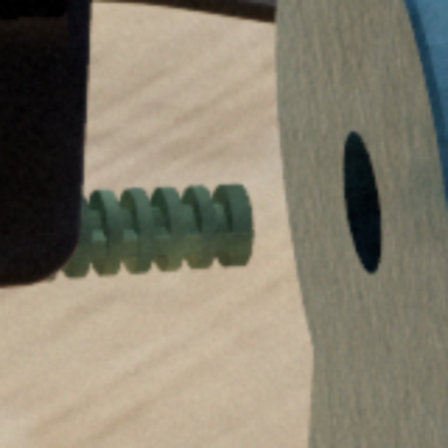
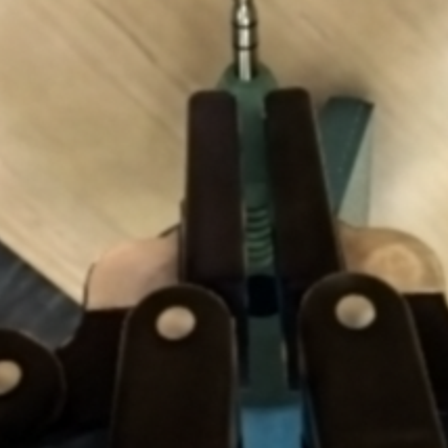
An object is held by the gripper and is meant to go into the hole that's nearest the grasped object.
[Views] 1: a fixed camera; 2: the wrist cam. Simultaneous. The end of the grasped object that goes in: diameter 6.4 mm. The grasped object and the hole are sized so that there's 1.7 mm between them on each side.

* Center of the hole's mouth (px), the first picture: (362, 202)
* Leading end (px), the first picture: (243, 224)
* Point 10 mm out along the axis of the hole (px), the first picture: (221, 221)
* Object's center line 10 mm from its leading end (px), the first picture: (101, 232)
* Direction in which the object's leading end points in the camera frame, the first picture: [0.94, -0.06, 0.33]
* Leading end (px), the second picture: (255, 255)
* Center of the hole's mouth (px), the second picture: (259, 295)
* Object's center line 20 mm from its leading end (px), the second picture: (251, 161)
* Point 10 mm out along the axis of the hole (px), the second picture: (258, 249)
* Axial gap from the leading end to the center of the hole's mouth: 8.6 mm
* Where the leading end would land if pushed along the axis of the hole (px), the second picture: (256, 294)
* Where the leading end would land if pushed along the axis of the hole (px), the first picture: (364, 208)

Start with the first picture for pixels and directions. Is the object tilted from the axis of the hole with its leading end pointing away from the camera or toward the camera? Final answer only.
Away

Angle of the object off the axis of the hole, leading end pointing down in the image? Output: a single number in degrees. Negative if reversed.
4

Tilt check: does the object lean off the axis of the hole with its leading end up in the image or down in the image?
Down

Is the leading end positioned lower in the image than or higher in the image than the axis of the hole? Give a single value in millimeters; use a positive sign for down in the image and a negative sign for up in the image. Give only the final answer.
0.4

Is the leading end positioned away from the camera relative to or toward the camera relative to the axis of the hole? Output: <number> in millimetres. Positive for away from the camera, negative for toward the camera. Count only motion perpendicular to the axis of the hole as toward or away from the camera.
-0.4

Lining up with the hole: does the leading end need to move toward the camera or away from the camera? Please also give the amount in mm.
0.4 mm away
